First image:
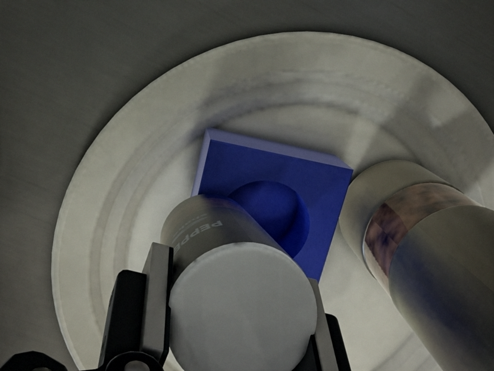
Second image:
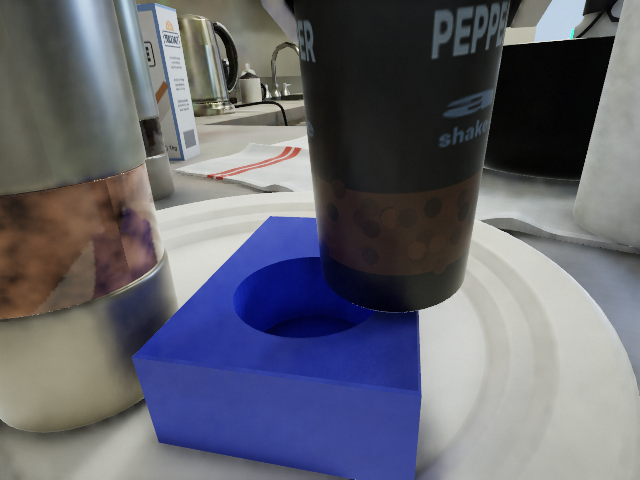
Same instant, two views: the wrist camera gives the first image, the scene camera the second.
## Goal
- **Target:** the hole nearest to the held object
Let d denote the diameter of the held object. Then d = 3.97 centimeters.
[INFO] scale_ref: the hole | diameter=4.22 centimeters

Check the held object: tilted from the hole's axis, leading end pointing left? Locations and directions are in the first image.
Yes

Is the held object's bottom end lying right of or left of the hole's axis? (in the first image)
Left

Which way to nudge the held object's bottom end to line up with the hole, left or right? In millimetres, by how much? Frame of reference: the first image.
Right, 23.7 mm

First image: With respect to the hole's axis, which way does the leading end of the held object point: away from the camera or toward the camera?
Away

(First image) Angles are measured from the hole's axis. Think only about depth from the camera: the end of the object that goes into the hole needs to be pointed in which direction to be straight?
Toward the camera
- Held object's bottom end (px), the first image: (208, 240)
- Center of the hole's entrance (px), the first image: (262, 227)
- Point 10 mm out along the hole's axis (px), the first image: (266, 236)
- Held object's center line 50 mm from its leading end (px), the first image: (224, 276)
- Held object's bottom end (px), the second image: (390, 265)
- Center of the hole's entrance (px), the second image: (308, 290)
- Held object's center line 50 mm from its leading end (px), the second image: (395, 77)
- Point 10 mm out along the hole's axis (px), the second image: (306, 258)
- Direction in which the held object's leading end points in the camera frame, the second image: [0.09, 0.83, 0.54]
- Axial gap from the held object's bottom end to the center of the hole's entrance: 5.4 mm
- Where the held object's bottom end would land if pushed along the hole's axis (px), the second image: (390, 281)
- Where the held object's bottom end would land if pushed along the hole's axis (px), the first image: (207, 235)
